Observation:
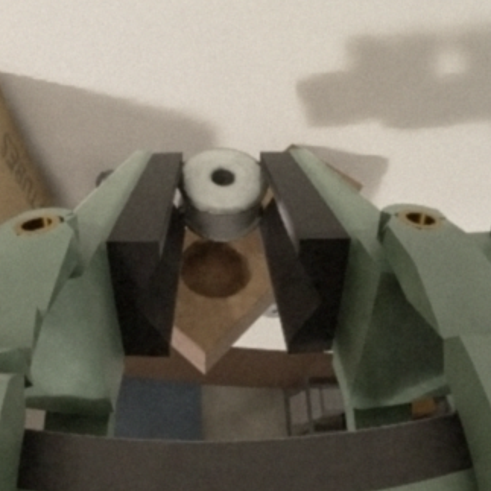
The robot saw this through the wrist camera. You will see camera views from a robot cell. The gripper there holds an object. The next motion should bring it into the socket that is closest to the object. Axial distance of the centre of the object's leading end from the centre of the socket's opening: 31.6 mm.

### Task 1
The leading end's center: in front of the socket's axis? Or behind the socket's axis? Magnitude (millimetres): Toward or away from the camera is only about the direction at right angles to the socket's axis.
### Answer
in front, 2.9 mm

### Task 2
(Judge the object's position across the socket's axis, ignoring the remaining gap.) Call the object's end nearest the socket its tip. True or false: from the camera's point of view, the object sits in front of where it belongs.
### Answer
True

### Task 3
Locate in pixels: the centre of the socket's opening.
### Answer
(215, 265)

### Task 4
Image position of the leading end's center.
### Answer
(220, 208)

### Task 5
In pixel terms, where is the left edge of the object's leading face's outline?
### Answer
(178, 205)

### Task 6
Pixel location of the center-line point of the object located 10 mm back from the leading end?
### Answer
(222, 181)

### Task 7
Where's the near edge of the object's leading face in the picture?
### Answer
(218, 243)

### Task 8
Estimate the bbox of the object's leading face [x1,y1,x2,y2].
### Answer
[178, 177, 263, 243]

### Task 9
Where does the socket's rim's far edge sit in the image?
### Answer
(217, 236)

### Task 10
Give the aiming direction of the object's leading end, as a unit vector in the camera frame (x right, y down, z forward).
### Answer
[-0.03, 0.61, 0.79]

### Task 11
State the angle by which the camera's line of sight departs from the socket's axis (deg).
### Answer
33°

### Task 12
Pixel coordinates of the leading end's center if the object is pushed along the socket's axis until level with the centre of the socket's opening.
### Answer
(216, 273)
